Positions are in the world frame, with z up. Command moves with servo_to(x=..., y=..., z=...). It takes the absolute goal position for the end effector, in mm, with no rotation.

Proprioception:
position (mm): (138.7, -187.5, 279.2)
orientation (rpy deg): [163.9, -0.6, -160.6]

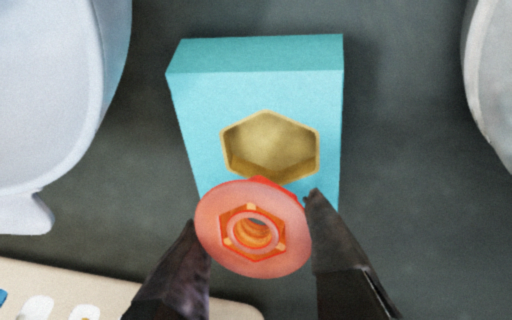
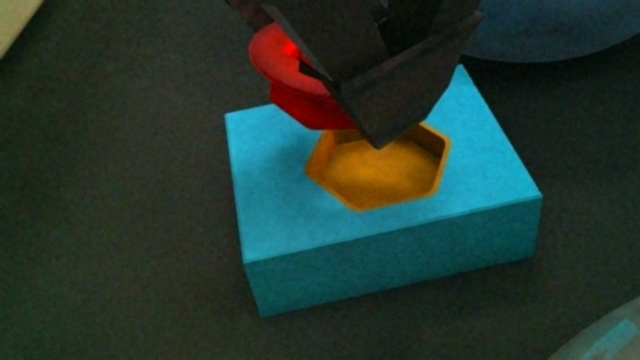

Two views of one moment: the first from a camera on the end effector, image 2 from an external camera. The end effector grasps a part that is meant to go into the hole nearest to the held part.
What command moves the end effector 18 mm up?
servo_to(x=138.7, y=-187.5, z=297.2)
